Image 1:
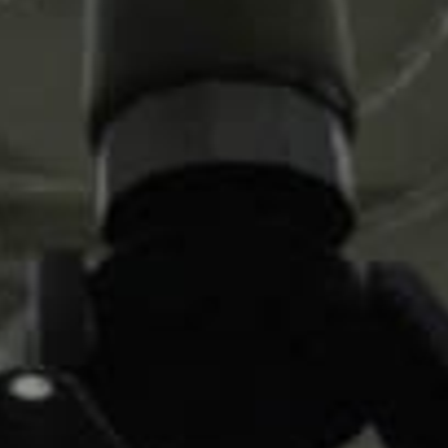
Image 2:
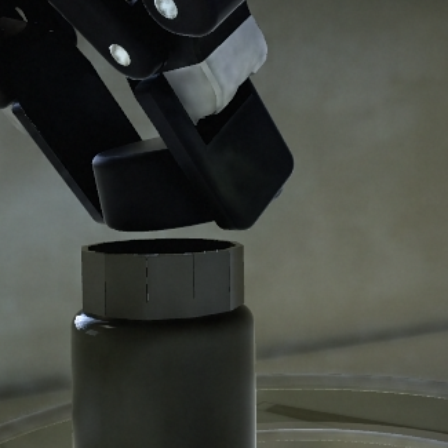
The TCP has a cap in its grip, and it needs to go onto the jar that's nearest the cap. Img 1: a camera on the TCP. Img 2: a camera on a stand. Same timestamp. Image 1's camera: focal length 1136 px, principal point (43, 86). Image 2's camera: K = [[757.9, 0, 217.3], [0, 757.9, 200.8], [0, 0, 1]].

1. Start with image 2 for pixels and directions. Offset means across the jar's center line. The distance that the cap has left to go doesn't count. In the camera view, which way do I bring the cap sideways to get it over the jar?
To the left
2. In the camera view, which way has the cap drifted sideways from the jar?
To the right
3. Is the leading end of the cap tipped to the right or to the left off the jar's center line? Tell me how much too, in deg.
10° right
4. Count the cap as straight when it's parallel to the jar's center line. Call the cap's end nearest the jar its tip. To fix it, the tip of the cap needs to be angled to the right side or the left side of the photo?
It needs to be angled to the left side.
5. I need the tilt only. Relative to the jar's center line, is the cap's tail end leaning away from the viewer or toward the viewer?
Toward
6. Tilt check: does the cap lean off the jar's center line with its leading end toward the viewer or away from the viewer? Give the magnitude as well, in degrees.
7° away
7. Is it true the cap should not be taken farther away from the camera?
Yes
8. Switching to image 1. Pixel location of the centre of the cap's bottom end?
(216, 307)
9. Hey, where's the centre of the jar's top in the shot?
(225, 228)
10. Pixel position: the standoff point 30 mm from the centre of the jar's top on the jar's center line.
(238, 428)
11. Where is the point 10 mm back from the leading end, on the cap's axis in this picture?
(223, 363)
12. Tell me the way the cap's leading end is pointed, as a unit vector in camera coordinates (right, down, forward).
[0.01, -0.66, 0.75]
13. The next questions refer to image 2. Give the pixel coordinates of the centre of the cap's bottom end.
(195, 209)
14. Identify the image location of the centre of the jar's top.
(161, 245)
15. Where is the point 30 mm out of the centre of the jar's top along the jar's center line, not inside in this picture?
(158, 113)
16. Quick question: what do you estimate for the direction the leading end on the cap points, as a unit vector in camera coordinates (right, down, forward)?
[0.18, 0.97, 0.17]
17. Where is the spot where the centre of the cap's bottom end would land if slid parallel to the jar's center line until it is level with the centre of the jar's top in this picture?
(196, 242)
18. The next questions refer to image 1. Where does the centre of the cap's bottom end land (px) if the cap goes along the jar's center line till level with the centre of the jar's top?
(213, 260)
